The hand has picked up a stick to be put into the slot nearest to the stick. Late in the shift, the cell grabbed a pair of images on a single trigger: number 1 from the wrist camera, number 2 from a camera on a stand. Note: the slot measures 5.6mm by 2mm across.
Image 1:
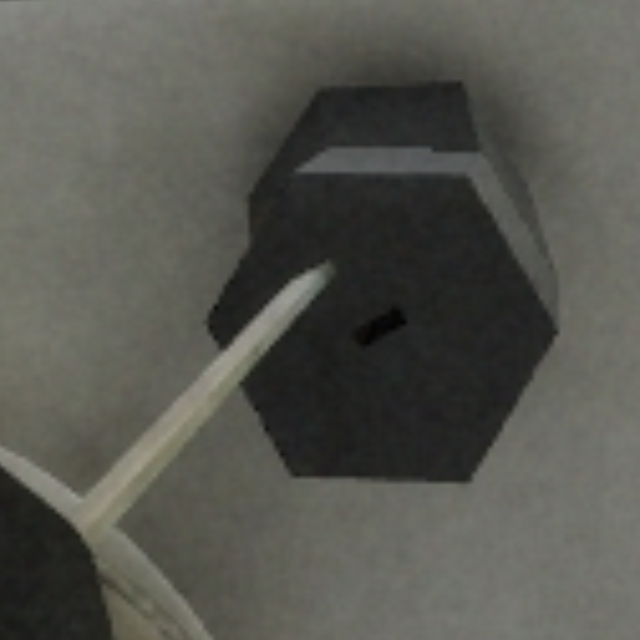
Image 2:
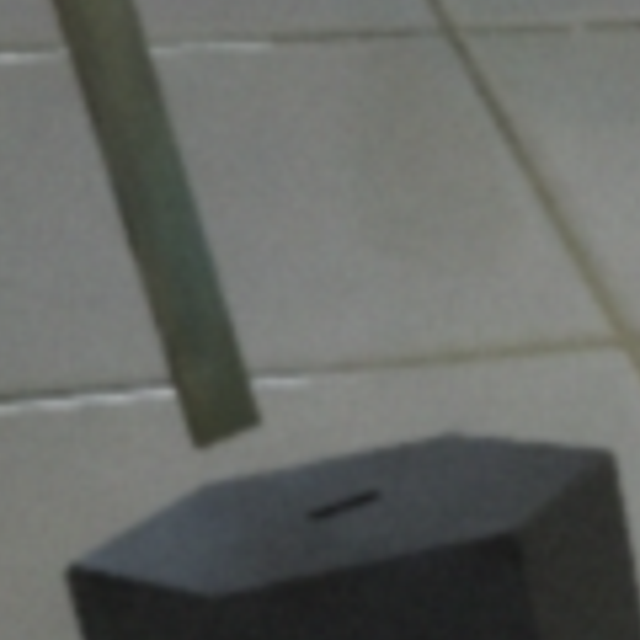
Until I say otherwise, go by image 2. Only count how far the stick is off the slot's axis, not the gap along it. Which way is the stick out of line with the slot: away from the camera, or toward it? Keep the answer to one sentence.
It is out of line away from the camera.

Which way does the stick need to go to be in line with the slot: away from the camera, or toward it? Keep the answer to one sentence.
It needs to go toward the camera.

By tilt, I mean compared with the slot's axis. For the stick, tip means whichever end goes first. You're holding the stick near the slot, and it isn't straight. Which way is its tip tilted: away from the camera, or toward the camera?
away

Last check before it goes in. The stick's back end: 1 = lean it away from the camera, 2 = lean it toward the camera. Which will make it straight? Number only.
1

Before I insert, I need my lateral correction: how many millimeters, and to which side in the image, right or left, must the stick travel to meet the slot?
6 mm, right

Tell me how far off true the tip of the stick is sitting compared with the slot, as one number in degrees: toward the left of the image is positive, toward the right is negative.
-4°

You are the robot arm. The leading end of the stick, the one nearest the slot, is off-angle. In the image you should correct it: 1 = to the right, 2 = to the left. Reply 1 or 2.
2
